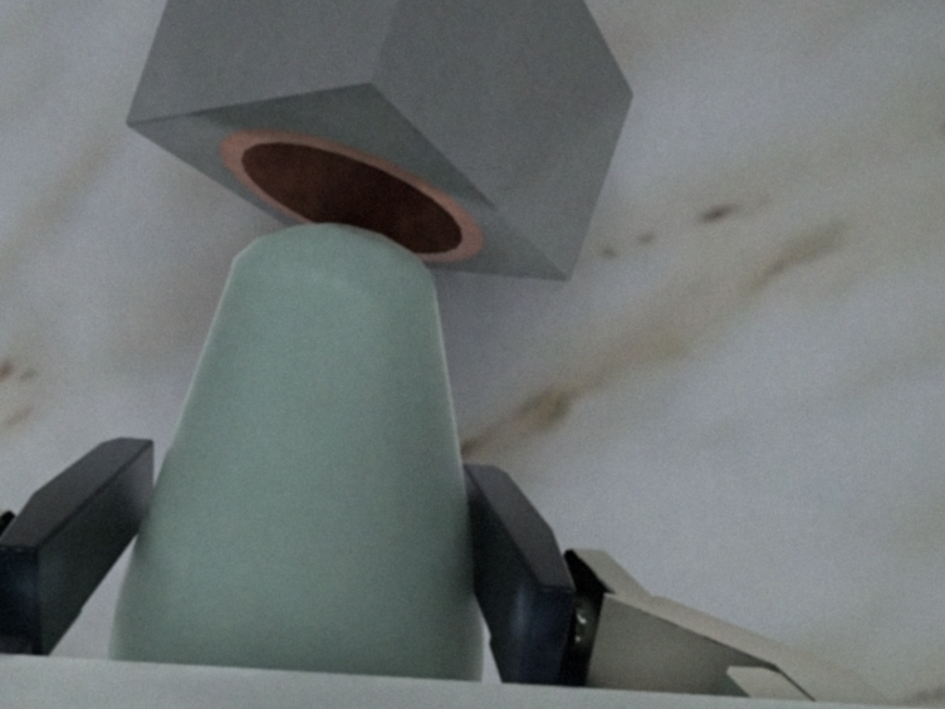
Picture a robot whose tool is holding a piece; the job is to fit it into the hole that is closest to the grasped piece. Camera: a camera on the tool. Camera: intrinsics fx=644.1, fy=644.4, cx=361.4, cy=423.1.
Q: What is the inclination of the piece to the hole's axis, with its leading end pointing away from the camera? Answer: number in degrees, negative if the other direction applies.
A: -13

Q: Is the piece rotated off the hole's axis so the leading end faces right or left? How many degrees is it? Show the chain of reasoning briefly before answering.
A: Leading end at [340, 224]
50 mm back along its center line: [313, 499]
If it were straight, that would be at [245, 503]
The difference has a component of 66.0 px right
At about 5.6 px/mm, that's 66.0 / 5.6 = 11.8 mm
Its tail end leans asin(11.8 / 50) = 14° that way, so its leading end points left
Final answer: 14 deg left

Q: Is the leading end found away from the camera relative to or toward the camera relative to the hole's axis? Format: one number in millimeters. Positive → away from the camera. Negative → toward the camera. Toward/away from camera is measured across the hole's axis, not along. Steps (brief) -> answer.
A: Leading end at [340, 224], hole at [352, 205]
Gap along the axis ≈ 8.2 mm
Pushed straight in, it lands at [356, 178]
Its miss has a component of 26.3 px toward the camera
Scale that way ≈ 1.87 px/mm
Offset = 26.3 / 1.87 = 14.1 mm
Final answer: -14.1
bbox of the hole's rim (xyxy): [240, 142, 462, 254]
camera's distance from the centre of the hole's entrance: 13.0 cm
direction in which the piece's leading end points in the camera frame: [0.11, -0.96, -0.25]
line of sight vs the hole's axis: 72 deg
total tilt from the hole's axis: 19 deg
